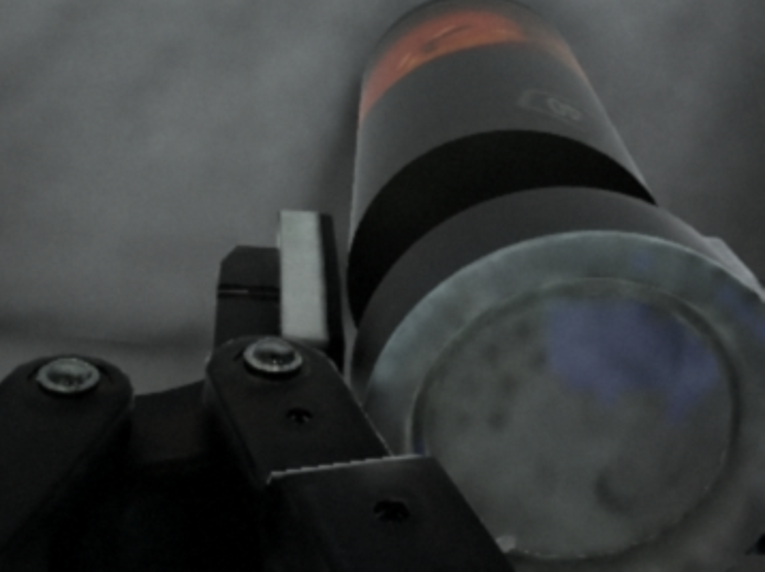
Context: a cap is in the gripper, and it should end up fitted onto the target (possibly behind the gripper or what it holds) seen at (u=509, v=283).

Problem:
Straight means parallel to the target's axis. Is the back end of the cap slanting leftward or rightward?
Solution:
It slants rightward.
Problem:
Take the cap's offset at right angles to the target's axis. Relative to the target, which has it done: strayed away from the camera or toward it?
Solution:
toward
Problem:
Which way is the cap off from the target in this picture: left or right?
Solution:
right
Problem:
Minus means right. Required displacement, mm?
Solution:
2.4 mm
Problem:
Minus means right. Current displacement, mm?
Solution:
-2.4 mm
